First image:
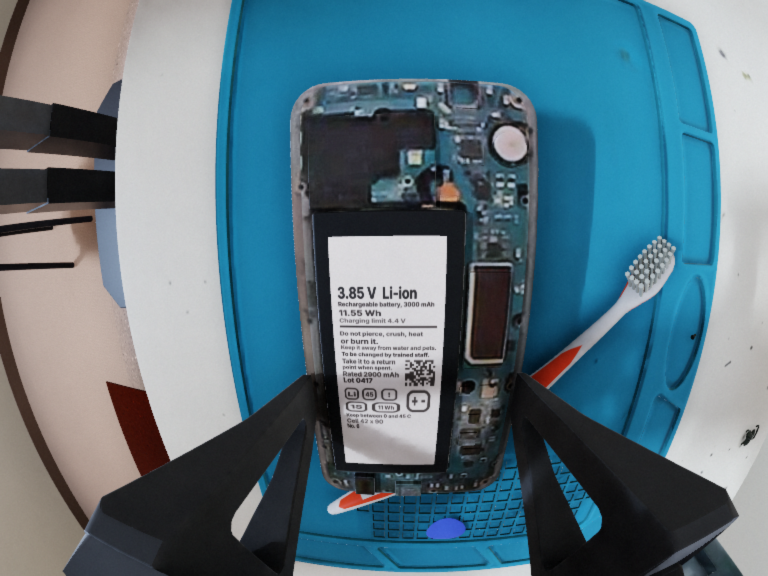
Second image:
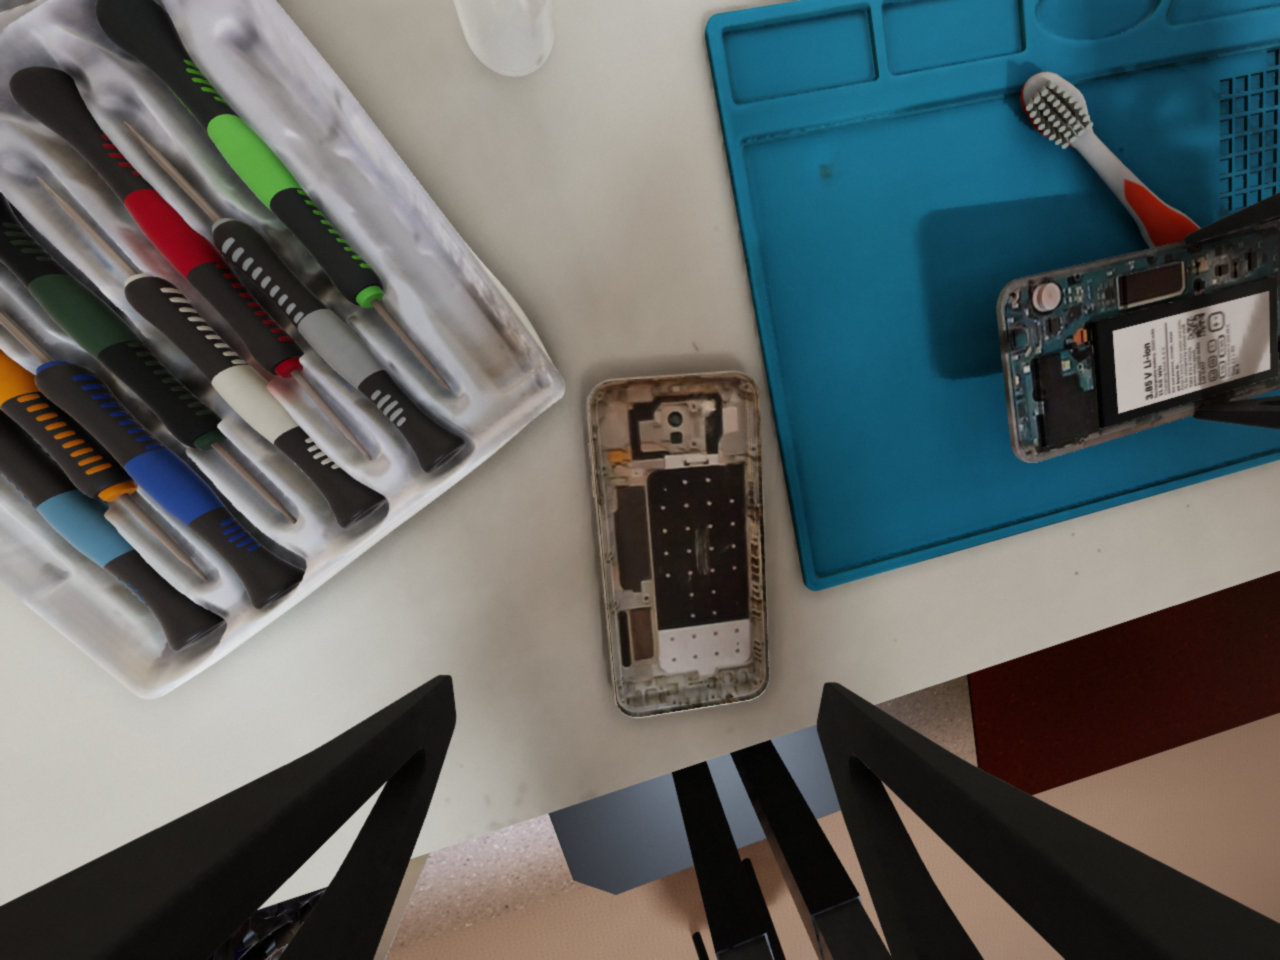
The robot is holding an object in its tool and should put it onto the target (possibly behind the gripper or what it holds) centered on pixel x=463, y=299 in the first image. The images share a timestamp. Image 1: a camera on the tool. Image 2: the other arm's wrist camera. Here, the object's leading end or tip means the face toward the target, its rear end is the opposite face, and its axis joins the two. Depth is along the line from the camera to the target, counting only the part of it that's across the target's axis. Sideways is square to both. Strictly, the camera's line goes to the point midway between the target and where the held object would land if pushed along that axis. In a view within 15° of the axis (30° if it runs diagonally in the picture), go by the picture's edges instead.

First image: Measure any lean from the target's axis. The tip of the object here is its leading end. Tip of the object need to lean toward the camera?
No
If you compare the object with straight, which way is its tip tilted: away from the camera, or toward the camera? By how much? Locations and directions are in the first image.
Toward the camera, 3 degrees
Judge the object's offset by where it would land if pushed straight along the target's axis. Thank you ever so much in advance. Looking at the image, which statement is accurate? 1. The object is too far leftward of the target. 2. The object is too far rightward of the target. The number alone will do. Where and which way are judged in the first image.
1
